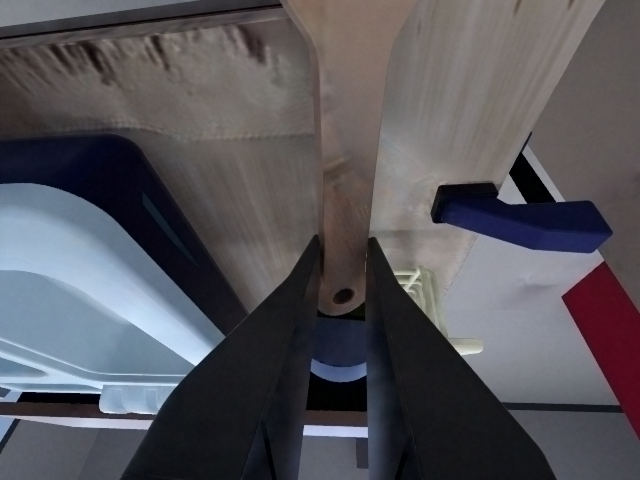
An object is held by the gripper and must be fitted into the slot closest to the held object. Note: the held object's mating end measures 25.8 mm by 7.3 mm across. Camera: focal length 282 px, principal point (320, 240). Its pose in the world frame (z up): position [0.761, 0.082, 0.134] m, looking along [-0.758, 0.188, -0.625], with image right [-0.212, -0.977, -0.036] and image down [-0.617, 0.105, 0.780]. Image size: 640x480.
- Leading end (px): (340, 308)
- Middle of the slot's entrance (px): (340, 309)
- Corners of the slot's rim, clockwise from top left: (314, 299), (368, 303), (368, 321), (311, 316)
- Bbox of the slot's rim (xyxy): [311, 299, 368, 321]
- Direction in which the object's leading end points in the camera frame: [0.02, 0.78, 0.63]
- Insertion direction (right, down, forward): [0.04, 0.63, 0.78]
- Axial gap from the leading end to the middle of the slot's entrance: 0.0074 m
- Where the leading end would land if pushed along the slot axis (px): (340, 315)
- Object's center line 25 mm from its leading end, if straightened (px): (341, 281)
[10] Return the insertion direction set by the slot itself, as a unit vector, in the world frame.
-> [-0.98, 0.18, 0.00]
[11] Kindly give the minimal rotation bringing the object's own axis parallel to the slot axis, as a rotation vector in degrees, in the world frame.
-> [-2, -12, 0]
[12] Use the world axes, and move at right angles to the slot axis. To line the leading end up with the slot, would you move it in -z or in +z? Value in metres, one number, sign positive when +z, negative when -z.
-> -0.0028
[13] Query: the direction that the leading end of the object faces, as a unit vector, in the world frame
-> [-0.96, 0.18, 0.21]
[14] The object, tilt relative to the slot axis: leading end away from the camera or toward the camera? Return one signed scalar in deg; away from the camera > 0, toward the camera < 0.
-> -12
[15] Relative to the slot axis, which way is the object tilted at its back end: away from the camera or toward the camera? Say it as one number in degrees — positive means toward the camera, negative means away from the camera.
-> -12
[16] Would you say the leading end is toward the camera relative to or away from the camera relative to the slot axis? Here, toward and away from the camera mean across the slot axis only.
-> Toward
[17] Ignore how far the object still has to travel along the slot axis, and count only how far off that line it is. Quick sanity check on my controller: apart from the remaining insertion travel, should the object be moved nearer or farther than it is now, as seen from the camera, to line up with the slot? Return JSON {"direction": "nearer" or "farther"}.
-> {"direction": "farther"}
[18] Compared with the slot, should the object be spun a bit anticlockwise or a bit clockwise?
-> clockwise
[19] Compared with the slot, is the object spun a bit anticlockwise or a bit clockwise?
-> anticlockwise
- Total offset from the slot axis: 0.0028 m
